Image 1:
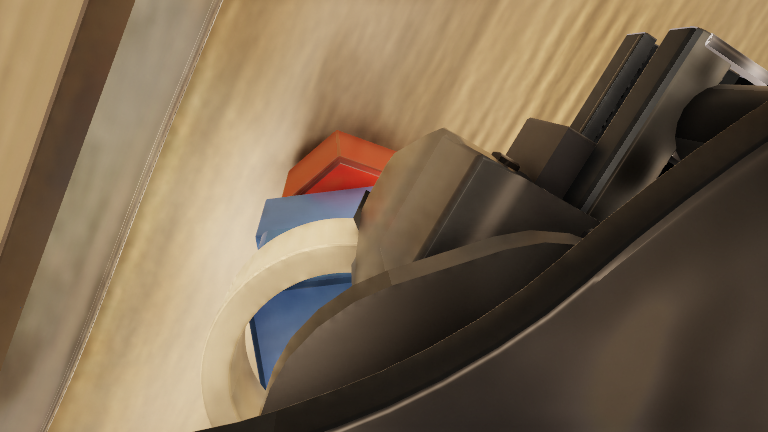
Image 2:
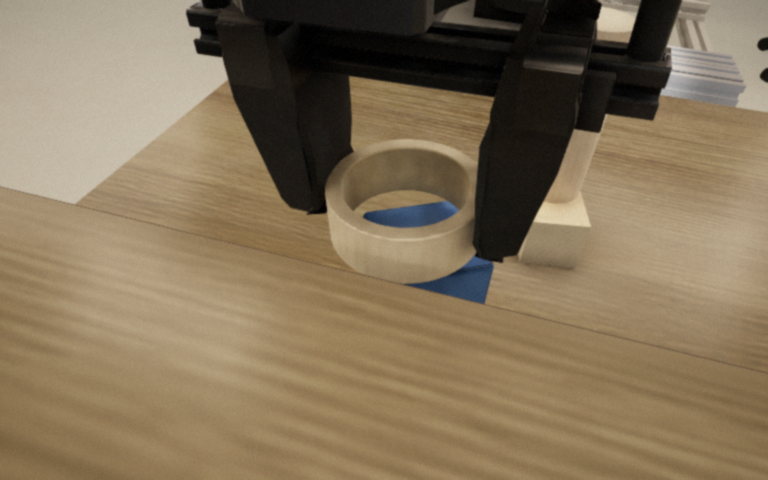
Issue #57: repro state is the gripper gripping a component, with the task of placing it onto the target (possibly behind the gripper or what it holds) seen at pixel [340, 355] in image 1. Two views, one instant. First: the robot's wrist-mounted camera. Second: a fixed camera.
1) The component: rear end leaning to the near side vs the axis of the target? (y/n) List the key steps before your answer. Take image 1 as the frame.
If it were straight, the component would be seen about 29° from end-on
It's seen about 25° from end-on
Its rear end leans 29 - 25 = 4° to the near side, so its leading end points to the far side
Answer: Yes
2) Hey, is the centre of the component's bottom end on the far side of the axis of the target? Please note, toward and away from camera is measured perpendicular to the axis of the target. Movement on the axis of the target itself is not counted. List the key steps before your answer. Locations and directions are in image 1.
Image 1: leading end at [344, 335], target at [340, 355]
Image 2: leading end at [406, 228], target at [425, 237]
Let g be the gap along the axis, d the offset away from image 1's camera, and s the offset to the right in image 1
s ≈ 0.8 mm
In image 1 it looks -3.2 mm out along the axis: 0.51 g + 0.86 d - 0.01 s = -3.2
In image 2 it looks 1.7 mm out along the axis: 0.75 g + 0.22 d + 0.62 s = 1.7
Solving: g = 3.3 mm, d = -5.6 mm
Answer: No
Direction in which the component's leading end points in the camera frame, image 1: [-0.08, -0.23, 0.97]
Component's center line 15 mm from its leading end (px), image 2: [406, 184]
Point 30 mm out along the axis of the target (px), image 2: [437, 143]
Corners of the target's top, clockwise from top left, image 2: [360, 210], [456, 197], [497, 266], [388, 284]
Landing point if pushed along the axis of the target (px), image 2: [405, 237]
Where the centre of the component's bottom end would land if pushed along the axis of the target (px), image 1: [343, 326]
